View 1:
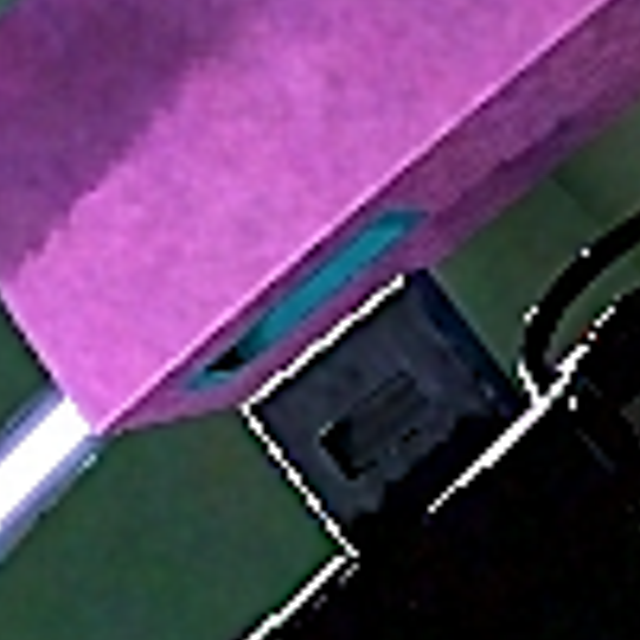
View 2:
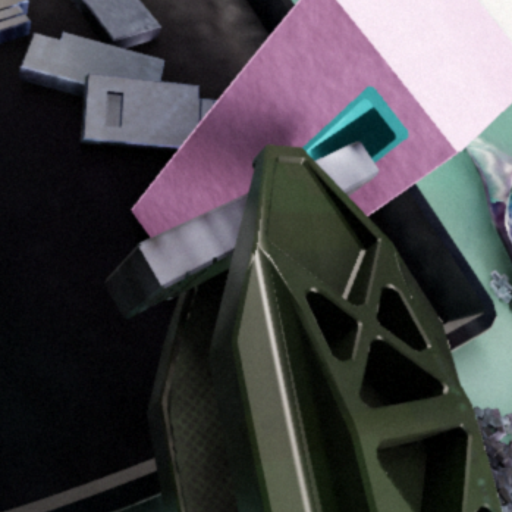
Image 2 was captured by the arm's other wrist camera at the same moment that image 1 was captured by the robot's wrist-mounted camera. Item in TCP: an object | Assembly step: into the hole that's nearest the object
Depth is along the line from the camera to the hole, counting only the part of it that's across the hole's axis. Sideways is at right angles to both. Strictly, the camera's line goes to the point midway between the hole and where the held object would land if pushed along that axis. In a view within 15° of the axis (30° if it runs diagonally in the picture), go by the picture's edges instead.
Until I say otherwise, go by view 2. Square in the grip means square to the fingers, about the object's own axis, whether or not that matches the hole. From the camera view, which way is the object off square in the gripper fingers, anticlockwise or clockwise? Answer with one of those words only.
clockwise
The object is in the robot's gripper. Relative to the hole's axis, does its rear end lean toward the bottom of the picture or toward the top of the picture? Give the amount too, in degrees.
Up, 7°
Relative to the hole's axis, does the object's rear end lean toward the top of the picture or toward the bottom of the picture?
Up
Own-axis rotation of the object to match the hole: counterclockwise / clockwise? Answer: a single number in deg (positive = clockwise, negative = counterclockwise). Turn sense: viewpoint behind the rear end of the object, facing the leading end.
0
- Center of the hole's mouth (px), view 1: (303, 301)
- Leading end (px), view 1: (331, 336)
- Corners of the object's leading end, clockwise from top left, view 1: (238, 408), (402, 274), (426, 265), (266, 394)
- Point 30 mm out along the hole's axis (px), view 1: (502, 586)
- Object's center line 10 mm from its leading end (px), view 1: (403, 432)
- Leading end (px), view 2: (337, 182)
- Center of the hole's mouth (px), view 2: (346, 147)
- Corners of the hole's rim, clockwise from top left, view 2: (300, 156), (366, 96), (397, 137), (328, 192)
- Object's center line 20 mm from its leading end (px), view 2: (248, 228)
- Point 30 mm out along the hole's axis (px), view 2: (222, 234)
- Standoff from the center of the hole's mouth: 0.0049 m
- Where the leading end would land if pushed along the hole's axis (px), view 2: (353, 169)
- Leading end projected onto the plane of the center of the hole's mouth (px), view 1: (299, 290)
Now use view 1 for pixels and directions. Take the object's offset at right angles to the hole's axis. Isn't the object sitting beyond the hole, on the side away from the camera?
No
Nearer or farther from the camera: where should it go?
farther
